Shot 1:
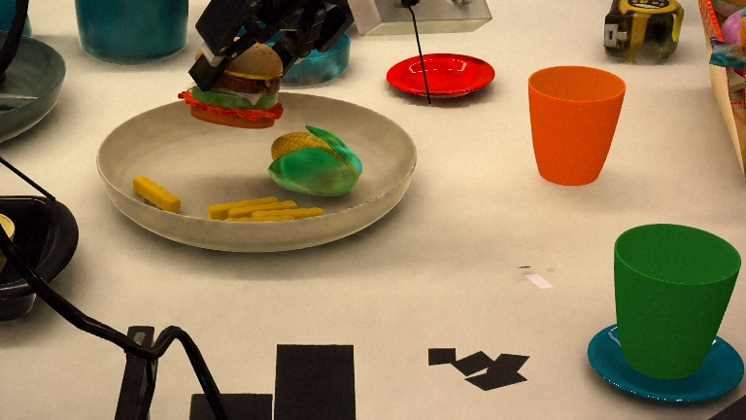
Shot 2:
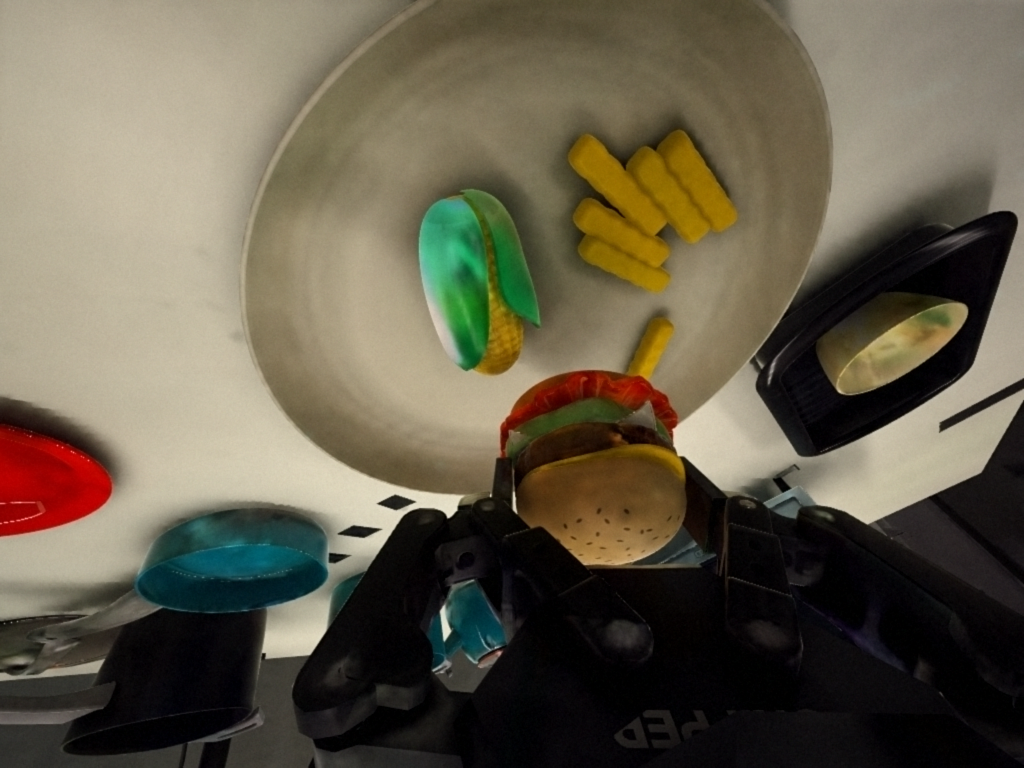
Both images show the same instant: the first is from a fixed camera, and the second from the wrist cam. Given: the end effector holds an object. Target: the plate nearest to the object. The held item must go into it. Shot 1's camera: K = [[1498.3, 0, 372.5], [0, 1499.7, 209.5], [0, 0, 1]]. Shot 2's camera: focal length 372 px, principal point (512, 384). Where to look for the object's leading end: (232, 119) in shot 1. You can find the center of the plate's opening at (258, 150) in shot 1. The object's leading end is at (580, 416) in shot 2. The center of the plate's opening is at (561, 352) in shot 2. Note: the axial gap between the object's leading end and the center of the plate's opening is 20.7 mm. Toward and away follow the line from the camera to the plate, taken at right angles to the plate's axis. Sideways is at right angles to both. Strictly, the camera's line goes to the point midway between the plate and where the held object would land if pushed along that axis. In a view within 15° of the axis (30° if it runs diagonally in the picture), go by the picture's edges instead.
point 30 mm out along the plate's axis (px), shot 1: (257, 115)
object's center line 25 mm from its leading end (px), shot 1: (235, 88)
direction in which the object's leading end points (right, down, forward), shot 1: [-0.14, 0.96, 0.23]
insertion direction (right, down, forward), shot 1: [-0.02, 0.90, 0.44]
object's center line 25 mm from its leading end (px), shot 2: (587, 463)
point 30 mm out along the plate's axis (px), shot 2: (586, 398)
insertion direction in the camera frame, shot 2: [-0.25, -0.69, 0.68]
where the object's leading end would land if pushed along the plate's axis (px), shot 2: (565, 386)
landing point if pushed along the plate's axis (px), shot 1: (232, 143)
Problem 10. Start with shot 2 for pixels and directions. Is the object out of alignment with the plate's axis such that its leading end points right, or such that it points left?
right
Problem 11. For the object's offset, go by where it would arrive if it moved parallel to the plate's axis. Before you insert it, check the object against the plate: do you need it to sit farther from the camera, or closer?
Closer
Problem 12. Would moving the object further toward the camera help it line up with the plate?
Yes
